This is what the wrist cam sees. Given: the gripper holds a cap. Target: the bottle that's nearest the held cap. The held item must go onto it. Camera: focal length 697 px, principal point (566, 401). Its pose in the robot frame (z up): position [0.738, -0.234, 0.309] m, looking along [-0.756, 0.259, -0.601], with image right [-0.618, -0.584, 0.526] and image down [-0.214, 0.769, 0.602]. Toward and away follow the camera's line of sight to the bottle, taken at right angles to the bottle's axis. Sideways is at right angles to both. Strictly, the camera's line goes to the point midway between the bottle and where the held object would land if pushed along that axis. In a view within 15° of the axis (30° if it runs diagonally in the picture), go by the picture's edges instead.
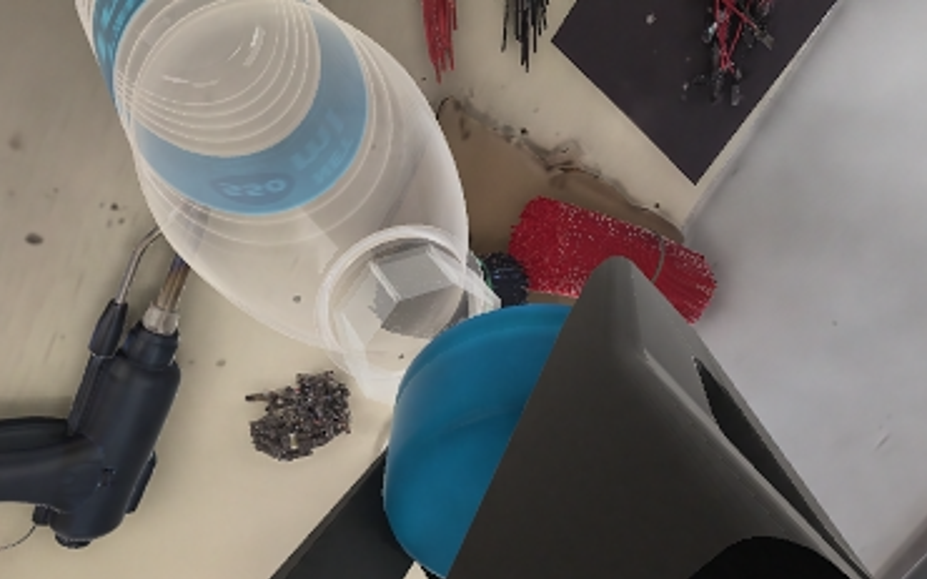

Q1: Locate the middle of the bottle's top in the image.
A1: (434, 348)
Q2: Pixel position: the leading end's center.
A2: (540, 418)
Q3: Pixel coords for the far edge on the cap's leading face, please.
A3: (585, 500)
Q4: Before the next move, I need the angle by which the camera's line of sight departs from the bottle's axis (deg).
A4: 43.1°
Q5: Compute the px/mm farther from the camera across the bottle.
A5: 4.5
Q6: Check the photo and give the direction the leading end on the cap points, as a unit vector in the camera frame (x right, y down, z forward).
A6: [-0.06, -0.68, 0.73]
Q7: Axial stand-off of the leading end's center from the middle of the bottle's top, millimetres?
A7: 37.5 mm
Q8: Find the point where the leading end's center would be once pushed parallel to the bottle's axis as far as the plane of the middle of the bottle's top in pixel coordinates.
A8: (412, 261)
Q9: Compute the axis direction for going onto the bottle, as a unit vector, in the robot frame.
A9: [0.00, 0.00, -1.00]
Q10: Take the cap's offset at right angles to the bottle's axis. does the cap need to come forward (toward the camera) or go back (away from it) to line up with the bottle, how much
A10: back, 16.6 mm
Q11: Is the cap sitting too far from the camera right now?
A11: No
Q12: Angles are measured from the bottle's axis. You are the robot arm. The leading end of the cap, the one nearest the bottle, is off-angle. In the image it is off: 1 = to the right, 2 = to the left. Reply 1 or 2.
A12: 1
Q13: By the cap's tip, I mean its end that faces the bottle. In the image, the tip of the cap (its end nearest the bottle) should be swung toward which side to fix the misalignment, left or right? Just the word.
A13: left
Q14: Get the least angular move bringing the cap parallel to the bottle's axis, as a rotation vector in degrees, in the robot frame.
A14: [18, -22, 0]
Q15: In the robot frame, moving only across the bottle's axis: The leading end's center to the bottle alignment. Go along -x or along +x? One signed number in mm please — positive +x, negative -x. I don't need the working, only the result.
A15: -12.8
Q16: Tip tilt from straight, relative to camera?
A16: 13.4° away from the camera.
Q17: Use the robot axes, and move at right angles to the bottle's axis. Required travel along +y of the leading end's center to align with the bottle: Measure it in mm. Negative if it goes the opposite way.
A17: 11.9
